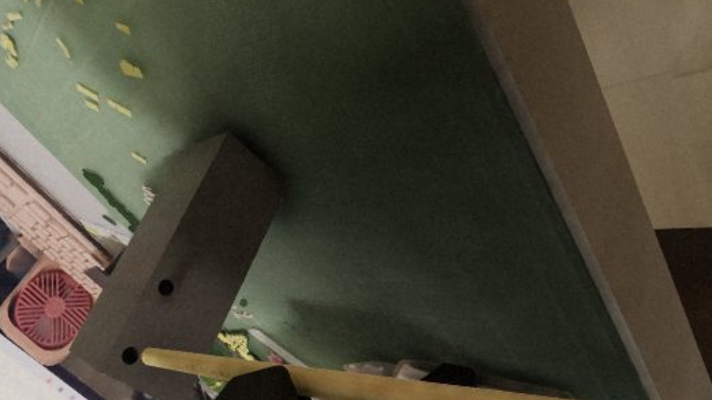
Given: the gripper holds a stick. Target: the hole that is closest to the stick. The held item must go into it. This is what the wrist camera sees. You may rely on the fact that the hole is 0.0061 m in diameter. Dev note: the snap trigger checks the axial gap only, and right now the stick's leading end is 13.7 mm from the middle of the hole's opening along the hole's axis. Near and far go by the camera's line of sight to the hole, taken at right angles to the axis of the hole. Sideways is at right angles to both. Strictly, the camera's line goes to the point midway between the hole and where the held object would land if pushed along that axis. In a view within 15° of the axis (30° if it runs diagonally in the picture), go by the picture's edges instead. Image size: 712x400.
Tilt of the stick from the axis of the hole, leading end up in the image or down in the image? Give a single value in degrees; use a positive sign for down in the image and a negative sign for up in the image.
7.0

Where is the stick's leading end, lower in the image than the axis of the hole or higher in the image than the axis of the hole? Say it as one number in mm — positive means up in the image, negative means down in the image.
2.5
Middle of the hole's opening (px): [130, 355]
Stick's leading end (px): [148, 356]
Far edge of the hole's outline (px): [137, 359]
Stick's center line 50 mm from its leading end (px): [244, 371]
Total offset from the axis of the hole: 2.6 mm
